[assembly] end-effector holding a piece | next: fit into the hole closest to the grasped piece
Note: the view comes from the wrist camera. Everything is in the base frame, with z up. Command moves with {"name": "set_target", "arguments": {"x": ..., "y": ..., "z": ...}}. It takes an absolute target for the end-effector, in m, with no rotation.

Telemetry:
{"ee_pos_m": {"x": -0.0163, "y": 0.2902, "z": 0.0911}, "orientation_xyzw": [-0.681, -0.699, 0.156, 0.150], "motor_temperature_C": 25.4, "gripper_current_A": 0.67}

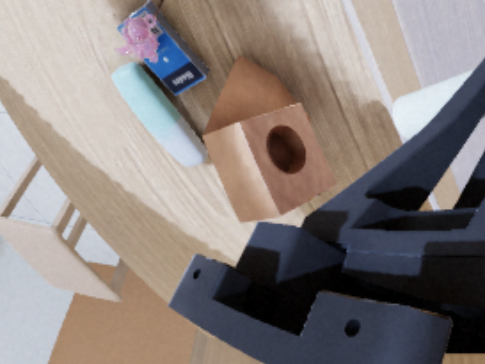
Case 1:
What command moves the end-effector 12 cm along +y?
{"name": "set_target", "arguments": {"x": -0.0163, "y": 0.4102, "z": 0.0911}}
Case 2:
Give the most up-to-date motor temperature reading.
25.4 C
